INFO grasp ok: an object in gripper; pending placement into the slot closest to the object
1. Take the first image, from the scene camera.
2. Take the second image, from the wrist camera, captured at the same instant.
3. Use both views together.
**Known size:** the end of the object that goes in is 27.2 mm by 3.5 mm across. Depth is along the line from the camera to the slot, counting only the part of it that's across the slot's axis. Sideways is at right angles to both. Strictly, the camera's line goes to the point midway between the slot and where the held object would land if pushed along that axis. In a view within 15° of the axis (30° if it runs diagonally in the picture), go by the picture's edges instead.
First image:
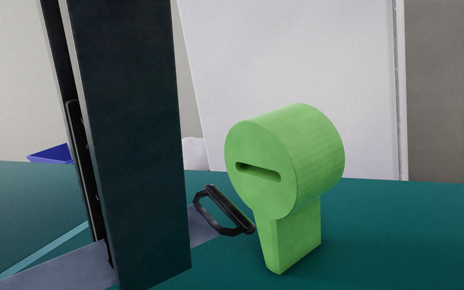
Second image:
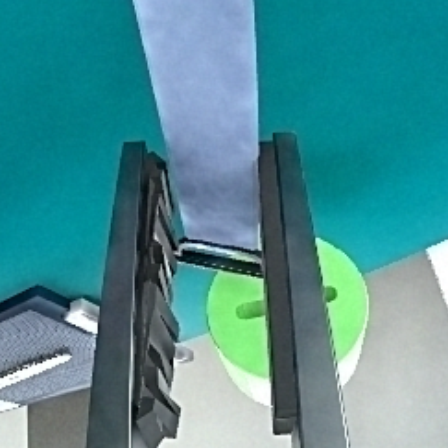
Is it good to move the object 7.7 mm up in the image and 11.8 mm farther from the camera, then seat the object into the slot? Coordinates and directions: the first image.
Not yet. Turn the object 23 degrees counterclockwise, as seen from its back end. Then make that move, and slide it straight in.
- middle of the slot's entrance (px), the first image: (256, 171)
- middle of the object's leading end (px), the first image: (233, 205)
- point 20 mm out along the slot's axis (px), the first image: (220, 188)
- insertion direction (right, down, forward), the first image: [0.76, -0.30, 0.57]
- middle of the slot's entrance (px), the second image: (286, 302)
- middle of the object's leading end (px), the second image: (223, 268)
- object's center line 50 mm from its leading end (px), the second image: (190, 131)
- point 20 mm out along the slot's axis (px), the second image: (282, 270)
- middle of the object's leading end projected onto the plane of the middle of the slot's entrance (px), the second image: (235, 309)
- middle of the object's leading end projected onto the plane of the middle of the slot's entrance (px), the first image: (280, 180)
